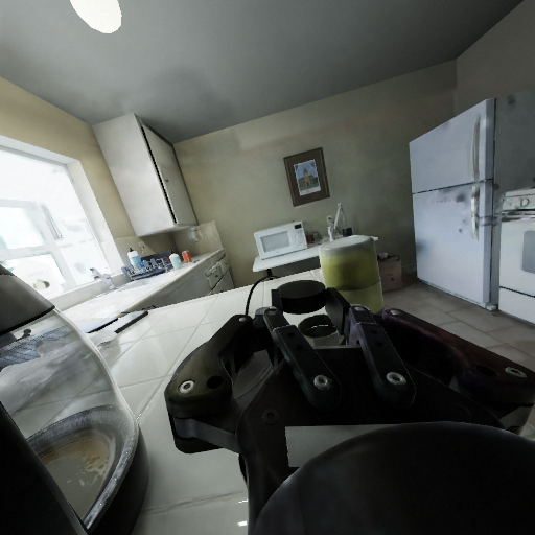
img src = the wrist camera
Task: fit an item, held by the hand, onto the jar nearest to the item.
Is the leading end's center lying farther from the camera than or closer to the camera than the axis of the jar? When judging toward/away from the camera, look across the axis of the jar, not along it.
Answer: Farther
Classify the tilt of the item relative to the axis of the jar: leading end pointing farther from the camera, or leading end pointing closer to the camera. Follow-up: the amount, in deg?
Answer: 0°
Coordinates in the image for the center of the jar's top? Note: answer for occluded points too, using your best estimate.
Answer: [319, 325]
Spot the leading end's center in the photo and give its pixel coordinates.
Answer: [301, 302]
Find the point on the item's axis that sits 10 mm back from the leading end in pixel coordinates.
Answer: [299, 292]
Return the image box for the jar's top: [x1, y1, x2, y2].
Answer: [297, 313, 341, 338]
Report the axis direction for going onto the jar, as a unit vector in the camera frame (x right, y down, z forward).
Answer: [0.25, 0.94, 0.22]
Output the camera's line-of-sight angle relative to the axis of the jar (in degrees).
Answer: 58
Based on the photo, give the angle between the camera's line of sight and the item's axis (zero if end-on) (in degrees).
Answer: 65
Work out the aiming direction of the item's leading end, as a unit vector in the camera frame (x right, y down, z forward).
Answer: [0.17, 0.96, 0.24]
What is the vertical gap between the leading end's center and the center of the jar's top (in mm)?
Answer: 20.1
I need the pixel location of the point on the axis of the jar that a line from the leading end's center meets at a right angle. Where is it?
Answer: [314, 304]
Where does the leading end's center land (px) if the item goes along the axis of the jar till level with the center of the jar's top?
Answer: [305, 322]
